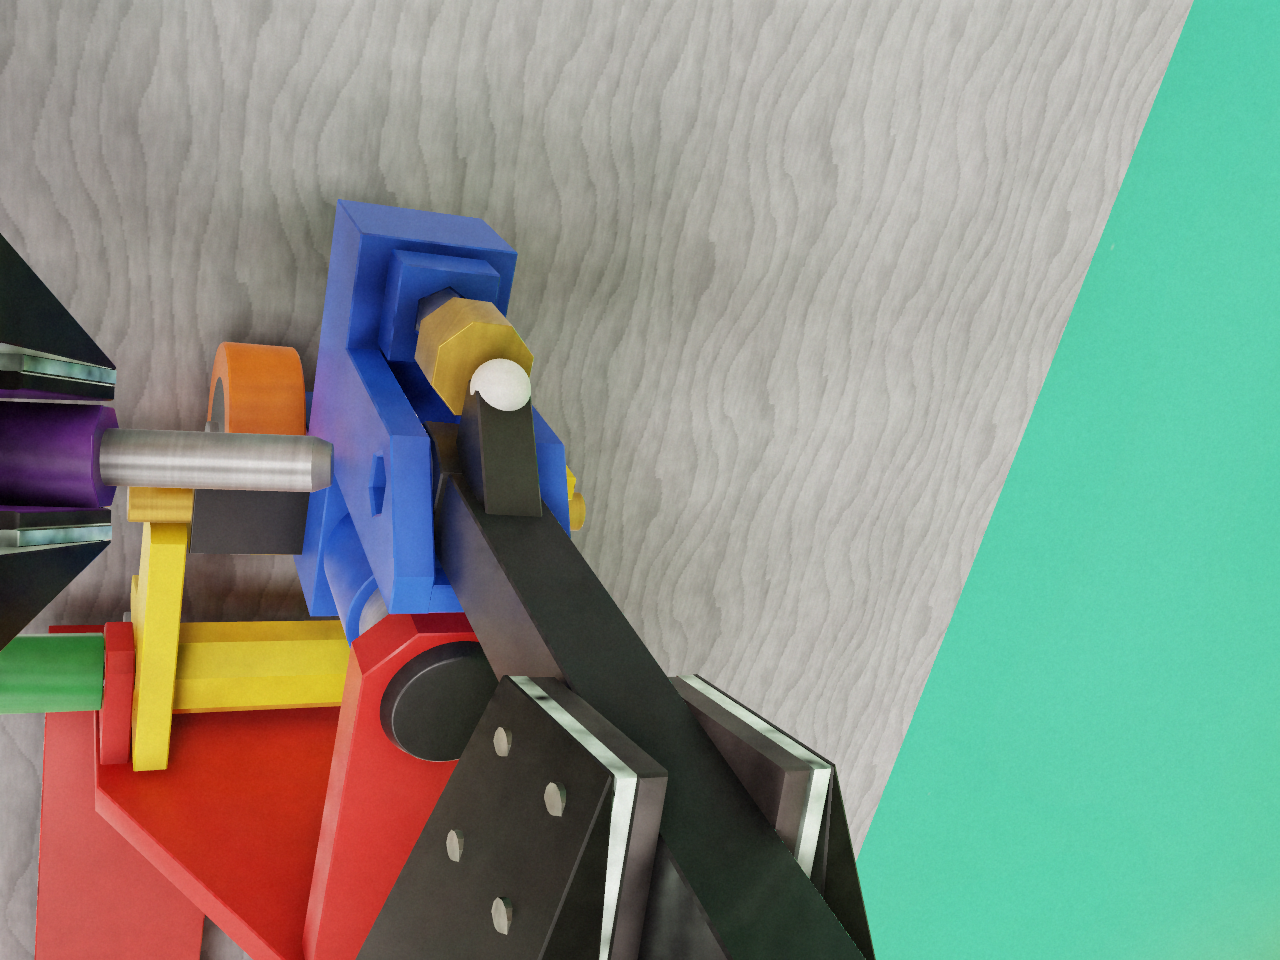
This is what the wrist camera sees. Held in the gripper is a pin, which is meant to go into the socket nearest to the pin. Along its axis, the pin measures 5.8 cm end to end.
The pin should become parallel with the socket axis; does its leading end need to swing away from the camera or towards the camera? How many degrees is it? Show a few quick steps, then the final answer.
If it were straight, the pin would be seen about 79° from end-on
It's seen about 95° from end-on
Its rear end leans 95 - 79 = 16° away from the camera, so its leading end points towards the camera
=> 16° away

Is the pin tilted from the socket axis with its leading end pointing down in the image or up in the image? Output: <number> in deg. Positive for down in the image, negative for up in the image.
-1

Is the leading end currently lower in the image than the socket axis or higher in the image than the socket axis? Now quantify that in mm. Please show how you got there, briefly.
Leading end at x=332, y=464, socket at x=377, y=484
Gap along the axis ≈ 6.0 mm
Pushed straight in, it lands at x=374, y=466
Its miss has a component of 17.3 px up in the image
Scale that way ≈ 6.96 px/mm
Offset = 17.3 / 6.96 = 2.5 mm
=> 2.5 mm higher
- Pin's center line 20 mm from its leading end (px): x=185, y=459
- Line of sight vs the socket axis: 77°
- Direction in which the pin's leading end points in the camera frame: [0.99, 0.03, 0.17]
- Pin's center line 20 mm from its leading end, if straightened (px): x=182, y=457
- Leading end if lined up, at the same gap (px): x=335, y=482
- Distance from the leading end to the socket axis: 3.5 mm
